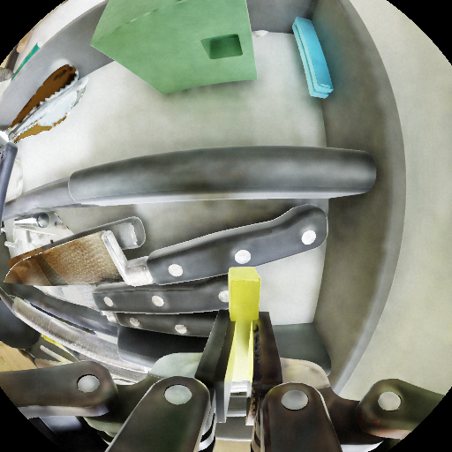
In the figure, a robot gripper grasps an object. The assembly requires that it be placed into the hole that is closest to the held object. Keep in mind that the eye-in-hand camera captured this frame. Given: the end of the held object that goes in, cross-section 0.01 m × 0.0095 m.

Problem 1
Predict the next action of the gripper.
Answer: Turn the object 15° counterclockwise, as seen from its rear end. Move the object 5 mm left and 9 mm away from the camera. Then guide it straight in.
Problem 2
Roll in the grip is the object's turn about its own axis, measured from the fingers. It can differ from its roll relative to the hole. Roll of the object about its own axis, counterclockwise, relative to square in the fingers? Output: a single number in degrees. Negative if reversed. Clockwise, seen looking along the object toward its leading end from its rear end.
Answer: -11
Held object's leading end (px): x=243, y=272
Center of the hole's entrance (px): x=222, y=47
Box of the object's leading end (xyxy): [228, 265, 261, 280]
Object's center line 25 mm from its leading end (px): x=241, y=329
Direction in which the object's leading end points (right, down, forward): [-0.01, -0.98, -0.21]
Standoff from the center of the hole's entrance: 86 mm
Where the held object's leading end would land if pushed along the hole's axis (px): x=234, y=32
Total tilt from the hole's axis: 2°
